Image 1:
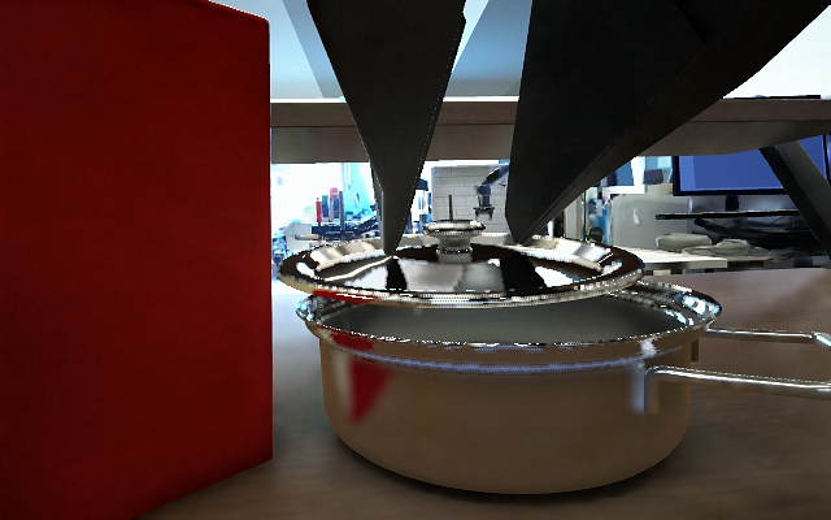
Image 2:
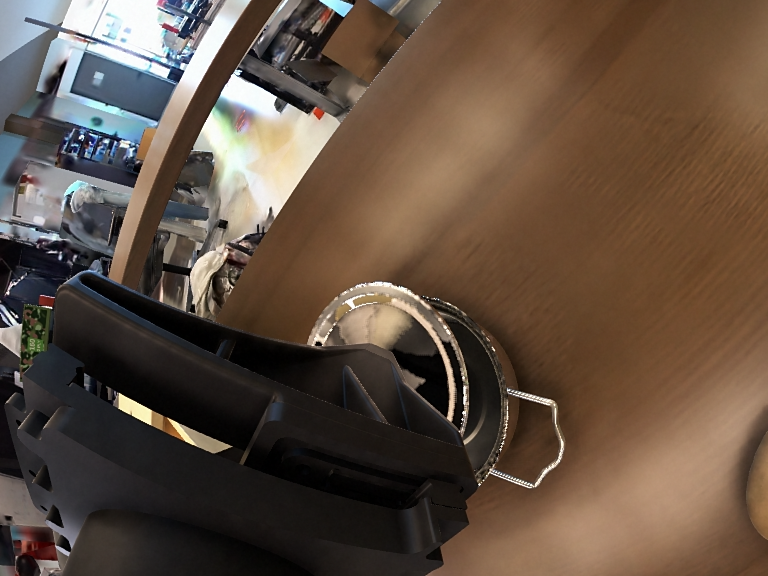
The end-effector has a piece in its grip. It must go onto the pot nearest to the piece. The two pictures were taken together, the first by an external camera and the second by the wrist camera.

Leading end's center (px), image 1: (454, 265)
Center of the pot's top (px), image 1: (491, 293)
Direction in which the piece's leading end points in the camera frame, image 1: [0.02, 0.98, 0.18]
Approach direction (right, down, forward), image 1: [0.03, 1.00, 0.08]
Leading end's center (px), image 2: (374, 388)
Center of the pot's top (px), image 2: (405, 404)
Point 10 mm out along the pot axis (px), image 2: (390, 406)
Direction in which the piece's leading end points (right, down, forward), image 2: [0.63, 0.09, 0.77]
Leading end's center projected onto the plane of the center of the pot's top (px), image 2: (383, 388)
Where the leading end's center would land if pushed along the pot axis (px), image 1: (454, 287)

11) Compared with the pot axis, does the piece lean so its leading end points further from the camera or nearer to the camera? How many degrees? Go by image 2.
Further, 3°

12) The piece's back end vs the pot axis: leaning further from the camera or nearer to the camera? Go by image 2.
Nearer

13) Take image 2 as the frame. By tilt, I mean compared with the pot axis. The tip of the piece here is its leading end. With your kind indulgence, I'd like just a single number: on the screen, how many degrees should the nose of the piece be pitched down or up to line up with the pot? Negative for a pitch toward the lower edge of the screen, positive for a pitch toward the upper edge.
-5°

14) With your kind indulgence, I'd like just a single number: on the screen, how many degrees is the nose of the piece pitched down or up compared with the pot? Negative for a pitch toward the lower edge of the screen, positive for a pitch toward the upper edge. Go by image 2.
+5°

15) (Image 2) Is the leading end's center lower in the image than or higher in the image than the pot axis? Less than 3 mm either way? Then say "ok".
Higher

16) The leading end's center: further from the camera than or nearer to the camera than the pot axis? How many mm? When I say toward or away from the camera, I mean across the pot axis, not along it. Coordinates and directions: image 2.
Further, 12.7 mm

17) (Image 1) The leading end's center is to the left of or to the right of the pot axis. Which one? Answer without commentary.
Left

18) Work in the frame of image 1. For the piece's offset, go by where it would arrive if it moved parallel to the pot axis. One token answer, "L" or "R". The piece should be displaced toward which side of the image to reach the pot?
R
